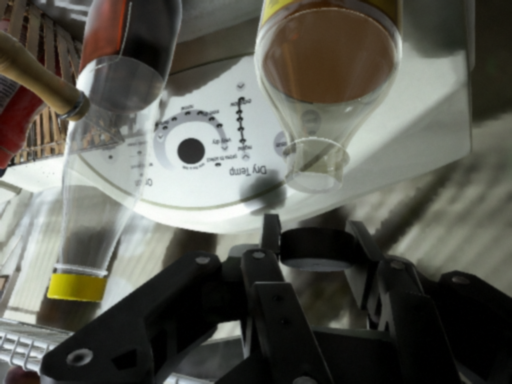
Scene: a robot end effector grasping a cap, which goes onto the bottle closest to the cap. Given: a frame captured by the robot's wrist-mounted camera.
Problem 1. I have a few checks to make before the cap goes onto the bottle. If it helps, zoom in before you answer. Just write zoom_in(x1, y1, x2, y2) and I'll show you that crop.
zoom_in(220, 140, 360, 280)
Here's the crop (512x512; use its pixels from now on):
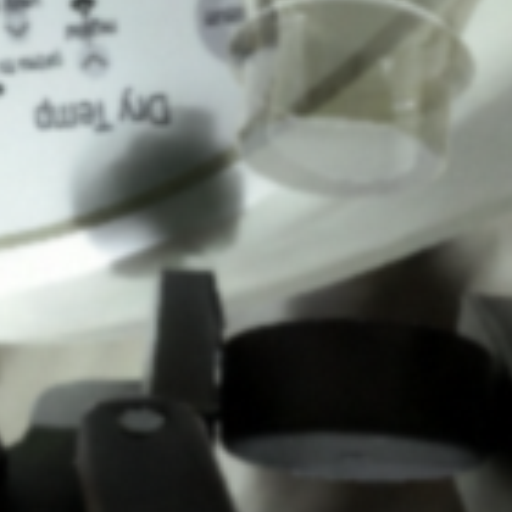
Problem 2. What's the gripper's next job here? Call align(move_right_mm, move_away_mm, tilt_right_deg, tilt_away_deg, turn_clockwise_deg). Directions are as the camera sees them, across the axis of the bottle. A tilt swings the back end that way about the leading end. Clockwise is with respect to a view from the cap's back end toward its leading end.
align(-3.8, -4.6, -4, -1, 0)
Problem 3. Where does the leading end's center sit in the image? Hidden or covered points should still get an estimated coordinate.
(354, 354)
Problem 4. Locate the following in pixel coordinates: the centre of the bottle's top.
(338, 161)
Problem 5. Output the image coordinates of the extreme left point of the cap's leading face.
(220, 349)
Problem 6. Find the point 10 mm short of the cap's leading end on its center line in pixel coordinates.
(353, 443)
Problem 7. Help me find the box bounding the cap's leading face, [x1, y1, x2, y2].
[221, 317, 491, 386]
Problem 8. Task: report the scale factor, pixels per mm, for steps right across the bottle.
8.7
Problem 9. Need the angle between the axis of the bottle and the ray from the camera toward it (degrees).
66 degrees
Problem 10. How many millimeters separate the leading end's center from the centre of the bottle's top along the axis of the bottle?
22 mm
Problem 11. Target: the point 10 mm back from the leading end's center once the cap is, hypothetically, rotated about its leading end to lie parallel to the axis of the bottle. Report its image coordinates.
(346, 442)
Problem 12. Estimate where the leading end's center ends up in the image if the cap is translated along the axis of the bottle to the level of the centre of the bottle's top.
(369, 179)
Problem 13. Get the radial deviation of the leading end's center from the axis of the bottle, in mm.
6 mm
